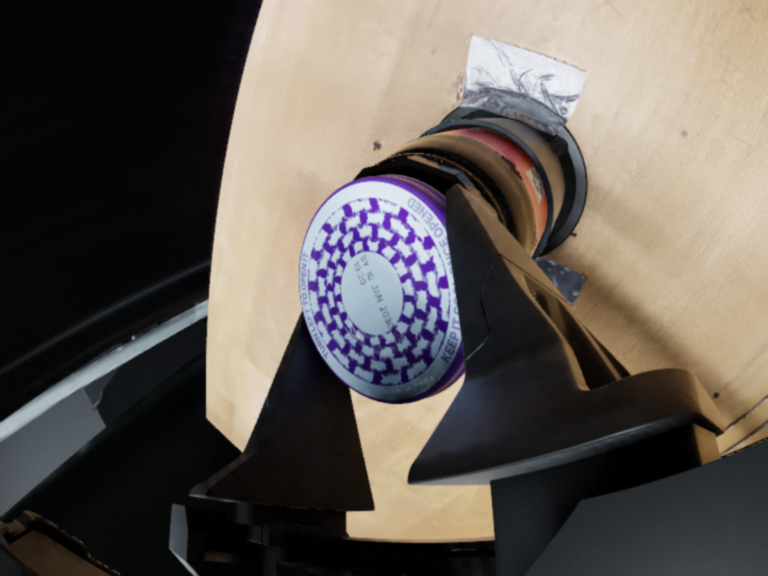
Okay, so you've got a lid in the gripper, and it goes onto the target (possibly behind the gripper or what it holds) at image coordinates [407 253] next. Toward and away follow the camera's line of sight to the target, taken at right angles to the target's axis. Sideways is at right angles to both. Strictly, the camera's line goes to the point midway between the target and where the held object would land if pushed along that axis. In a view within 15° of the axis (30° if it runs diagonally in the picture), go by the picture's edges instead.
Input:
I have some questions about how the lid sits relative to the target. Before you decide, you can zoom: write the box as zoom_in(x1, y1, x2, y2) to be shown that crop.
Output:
zoom_in(200, 130, 580, 510)
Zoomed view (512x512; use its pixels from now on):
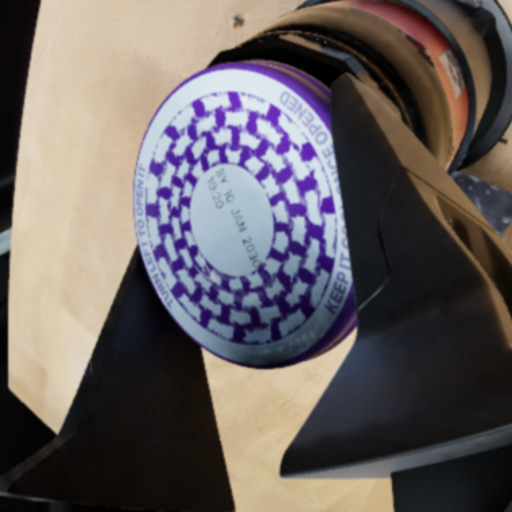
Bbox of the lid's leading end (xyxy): [152, 61, 390, 363]
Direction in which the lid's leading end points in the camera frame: [0.65, -0.13, 0.75]
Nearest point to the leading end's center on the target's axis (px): (249, 189)
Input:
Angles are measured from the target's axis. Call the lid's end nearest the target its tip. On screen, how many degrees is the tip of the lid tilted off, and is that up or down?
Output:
19°, down
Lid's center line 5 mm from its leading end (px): (234, 219)
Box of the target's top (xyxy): [177, 39, 404, 276]
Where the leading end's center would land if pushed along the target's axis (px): (278, 191)
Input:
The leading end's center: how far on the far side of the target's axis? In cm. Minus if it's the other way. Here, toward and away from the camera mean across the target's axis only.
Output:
0.47
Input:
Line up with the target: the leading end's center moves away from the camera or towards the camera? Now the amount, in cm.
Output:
0.47 cm towards
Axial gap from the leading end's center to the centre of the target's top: 1.45 cm
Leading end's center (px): (249, 216)
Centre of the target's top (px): (279, 166)
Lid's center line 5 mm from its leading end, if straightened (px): (238, 226)
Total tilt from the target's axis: 19 deg
